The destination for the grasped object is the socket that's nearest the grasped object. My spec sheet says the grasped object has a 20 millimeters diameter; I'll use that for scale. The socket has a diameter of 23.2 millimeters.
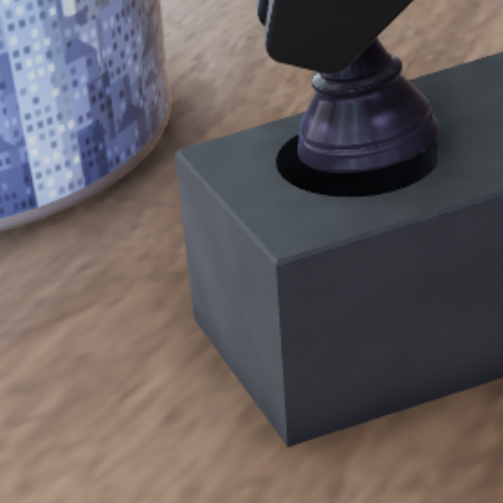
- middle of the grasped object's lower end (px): (367, 140)
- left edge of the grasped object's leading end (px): (298, 152)
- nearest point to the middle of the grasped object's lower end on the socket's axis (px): (356, 147)
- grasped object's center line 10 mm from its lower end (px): (357, 79)
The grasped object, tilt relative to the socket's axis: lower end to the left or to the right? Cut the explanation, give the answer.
right
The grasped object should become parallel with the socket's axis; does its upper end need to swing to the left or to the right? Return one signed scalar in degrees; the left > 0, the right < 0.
-7.2
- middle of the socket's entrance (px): (356, 155)
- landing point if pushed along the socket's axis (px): (367, 148)
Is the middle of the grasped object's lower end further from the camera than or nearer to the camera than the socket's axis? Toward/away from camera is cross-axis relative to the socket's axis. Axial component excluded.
further
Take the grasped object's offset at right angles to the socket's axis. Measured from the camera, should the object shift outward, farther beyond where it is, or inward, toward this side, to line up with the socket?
Inward
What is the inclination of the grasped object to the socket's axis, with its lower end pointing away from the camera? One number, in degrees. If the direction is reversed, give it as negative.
-3.3
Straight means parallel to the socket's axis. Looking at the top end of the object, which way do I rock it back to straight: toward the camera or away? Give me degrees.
Toward the camera, 3.3°
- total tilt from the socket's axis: 8.0°
